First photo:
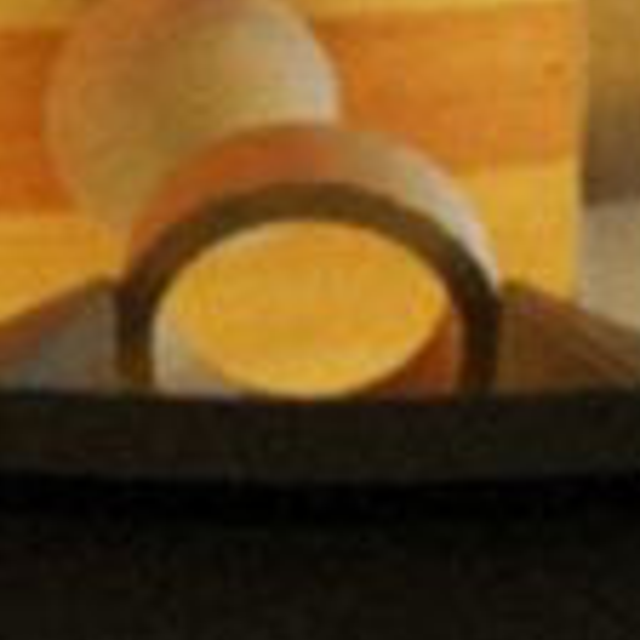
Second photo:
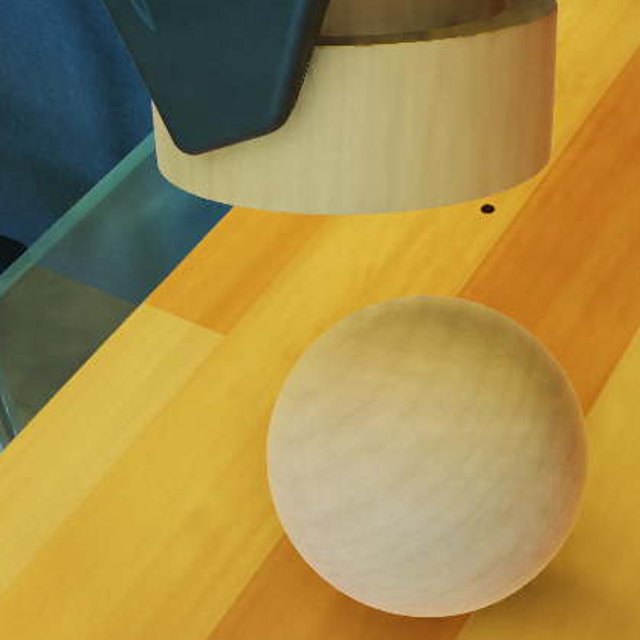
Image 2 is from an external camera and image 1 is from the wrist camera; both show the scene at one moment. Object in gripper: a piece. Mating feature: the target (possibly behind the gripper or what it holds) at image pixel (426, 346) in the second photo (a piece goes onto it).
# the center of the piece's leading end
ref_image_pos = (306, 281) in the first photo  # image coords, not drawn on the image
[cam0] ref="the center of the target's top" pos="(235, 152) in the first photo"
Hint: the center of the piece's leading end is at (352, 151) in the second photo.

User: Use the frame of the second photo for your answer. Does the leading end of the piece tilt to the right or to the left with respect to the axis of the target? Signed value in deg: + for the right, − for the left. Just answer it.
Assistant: -0.9
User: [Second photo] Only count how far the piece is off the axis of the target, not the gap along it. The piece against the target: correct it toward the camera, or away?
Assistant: toward the camera
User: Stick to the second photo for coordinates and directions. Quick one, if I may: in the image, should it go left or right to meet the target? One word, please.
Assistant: right
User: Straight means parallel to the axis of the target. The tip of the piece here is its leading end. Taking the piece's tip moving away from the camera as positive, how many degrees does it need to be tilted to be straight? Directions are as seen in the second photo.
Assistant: 21.8°
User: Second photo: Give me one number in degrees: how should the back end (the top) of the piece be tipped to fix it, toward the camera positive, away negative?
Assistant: +21.8°
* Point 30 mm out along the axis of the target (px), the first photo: (317, 220)
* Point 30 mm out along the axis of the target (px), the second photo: (427, 142)
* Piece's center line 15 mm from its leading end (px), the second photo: (349, 7)
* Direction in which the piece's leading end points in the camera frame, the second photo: [0.04, 0.91, 0.40]
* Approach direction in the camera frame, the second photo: [0.08, 0.70, 0.71]
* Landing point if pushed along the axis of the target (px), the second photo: (360, 322)
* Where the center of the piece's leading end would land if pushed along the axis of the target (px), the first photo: (237, 216)
